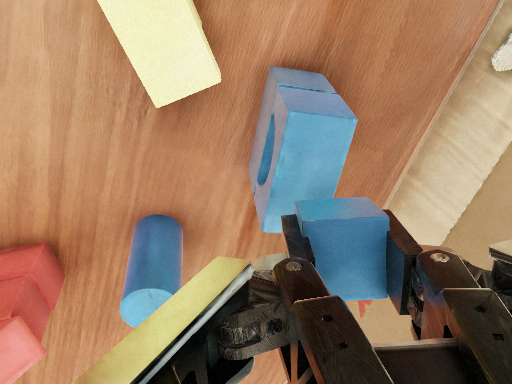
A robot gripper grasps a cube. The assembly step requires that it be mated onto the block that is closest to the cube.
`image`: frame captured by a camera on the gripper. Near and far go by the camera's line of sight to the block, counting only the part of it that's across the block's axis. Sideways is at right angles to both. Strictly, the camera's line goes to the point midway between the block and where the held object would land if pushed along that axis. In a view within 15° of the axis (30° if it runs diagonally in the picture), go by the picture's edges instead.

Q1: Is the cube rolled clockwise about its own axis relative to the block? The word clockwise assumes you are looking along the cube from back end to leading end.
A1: no
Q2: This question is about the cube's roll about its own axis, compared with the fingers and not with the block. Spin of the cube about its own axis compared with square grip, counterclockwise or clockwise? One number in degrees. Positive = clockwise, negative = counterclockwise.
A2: 0
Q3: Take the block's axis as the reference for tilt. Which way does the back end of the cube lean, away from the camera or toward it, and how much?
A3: Toward the camera, 21 degrees.
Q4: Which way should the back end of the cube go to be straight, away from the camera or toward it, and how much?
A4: Away from the camera, 21 degrees.
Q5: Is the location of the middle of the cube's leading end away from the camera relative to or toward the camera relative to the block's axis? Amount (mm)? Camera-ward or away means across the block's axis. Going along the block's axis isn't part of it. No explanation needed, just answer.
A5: 11.2 mm away
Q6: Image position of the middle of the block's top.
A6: (306, 179)
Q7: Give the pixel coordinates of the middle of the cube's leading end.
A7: (330, 234)
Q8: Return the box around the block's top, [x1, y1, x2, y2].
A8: [260, 110, 359, 237]
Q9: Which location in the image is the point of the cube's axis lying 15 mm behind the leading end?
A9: (338, 247)
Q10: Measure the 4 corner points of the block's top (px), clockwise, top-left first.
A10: (289, 110), (359, 119), (321, 237), (260, 233)
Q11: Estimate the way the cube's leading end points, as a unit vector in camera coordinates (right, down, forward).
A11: [-0.02, -0.22, 0.98]
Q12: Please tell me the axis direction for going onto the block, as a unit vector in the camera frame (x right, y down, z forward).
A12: [-0.12, -0.53, 0.84]
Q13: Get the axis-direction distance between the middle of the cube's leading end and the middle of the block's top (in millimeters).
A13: 25.7
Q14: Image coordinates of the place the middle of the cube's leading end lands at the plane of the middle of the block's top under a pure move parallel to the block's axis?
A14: (315, 198)
